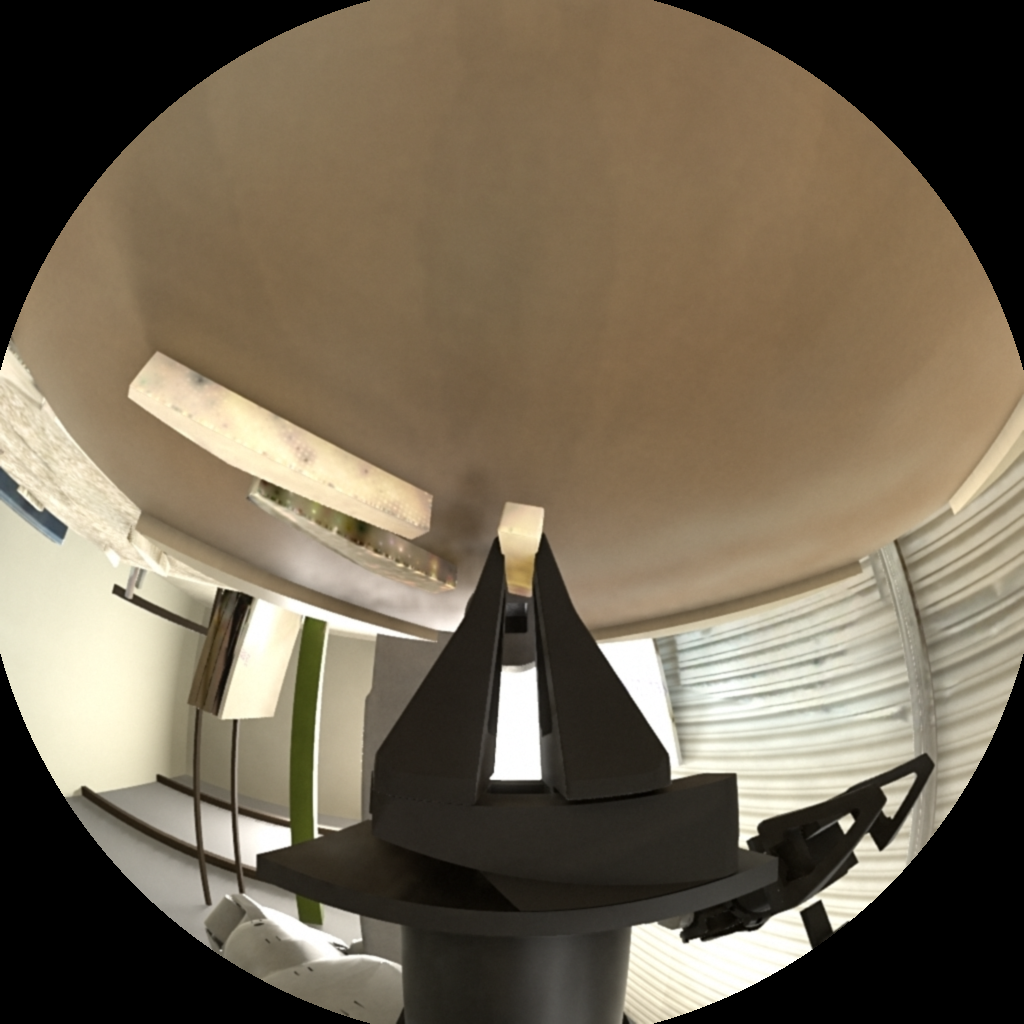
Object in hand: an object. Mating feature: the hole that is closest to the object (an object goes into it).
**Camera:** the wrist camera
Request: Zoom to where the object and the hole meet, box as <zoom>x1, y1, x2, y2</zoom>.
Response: <zoom>470, 530, 600, 660</zoom>
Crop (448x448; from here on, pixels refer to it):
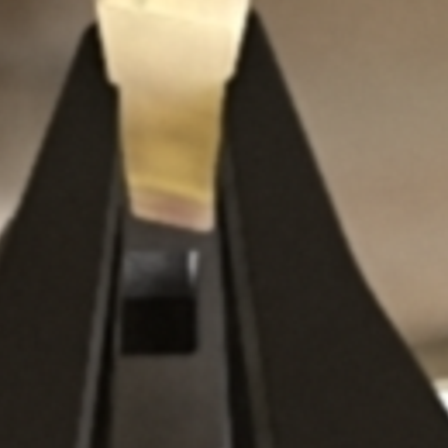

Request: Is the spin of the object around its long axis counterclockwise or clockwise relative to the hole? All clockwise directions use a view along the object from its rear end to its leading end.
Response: Clockwise

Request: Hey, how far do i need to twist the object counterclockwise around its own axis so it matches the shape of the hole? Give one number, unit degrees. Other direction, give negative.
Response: 12

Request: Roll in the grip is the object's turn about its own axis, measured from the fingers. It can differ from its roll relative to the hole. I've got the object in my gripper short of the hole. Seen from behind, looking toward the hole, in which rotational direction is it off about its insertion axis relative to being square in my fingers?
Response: Clockwise

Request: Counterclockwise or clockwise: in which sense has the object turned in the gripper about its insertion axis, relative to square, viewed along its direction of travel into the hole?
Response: Clockwise

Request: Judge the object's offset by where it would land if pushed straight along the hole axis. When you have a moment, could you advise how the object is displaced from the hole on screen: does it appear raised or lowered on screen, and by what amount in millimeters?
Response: Raised, 8.0 mm

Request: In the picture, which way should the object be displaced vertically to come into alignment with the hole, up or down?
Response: Down

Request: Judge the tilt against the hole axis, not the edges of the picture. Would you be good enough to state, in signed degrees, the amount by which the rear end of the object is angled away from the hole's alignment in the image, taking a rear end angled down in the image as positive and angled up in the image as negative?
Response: -3°

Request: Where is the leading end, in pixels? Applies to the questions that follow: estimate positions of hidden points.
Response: (181, 187)

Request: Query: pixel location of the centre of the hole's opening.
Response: (146, 303)

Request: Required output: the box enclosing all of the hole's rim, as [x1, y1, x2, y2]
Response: [90, 250, 201, 356]

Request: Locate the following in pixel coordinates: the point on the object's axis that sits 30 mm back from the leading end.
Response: (181, 61)

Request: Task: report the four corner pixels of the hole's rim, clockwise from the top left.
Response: (92, 250), (200, 250), (201, 356), (90, 356)

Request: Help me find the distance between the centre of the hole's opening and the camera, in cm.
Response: 15.7 cm

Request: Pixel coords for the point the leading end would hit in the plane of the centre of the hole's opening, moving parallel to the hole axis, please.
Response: (180, 241)

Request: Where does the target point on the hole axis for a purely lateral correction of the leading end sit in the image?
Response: (142, 258)

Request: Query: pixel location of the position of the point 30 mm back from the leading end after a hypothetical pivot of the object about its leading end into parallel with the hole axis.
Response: (184, 78)
